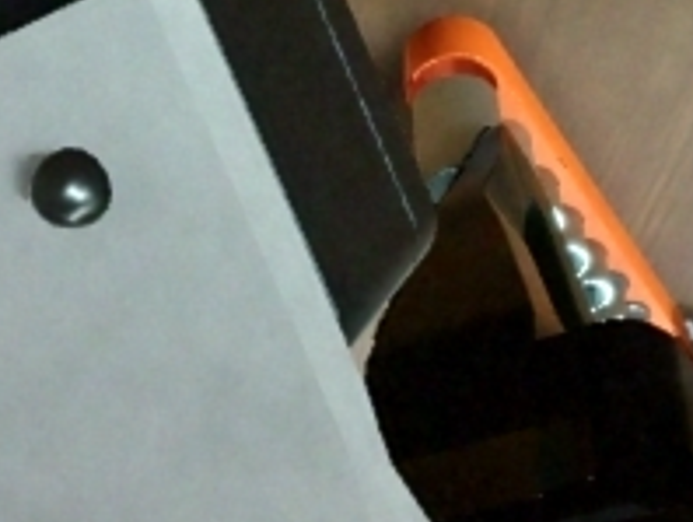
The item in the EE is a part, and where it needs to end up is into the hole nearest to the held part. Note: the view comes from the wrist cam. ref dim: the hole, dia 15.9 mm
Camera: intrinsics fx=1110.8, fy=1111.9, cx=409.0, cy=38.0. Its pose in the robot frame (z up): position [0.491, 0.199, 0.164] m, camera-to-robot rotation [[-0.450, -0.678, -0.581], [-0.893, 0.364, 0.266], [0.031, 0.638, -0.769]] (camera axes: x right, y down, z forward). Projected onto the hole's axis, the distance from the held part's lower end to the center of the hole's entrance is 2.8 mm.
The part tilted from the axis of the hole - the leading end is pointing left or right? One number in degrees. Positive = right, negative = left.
-0.4
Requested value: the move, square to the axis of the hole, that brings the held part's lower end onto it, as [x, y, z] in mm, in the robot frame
[0.0, 0.0, 0.0]
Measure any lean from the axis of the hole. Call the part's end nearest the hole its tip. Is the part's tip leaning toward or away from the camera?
It's leaning toward the camera.
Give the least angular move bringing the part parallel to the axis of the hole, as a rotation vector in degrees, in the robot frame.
[2, 6, 0]
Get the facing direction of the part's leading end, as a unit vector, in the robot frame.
[0.10, -0.03, -0.99]
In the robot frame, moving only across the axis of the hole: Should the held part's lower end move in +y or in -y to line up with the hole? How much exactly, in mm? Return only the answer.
0.0 mm
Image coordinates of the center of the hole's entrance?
(454, 90)
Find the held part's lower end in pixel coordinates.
(455, 101)
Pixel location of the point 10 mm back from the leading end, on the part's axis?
(459, 143)
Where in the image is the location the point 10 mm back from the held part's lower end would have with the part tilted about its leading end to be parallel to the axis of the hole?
(459, 139)
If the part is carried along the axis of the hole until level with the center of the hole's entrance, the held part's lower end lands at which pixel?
(454, 90)
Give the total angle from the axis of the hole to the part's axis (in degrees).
6.2 degrees
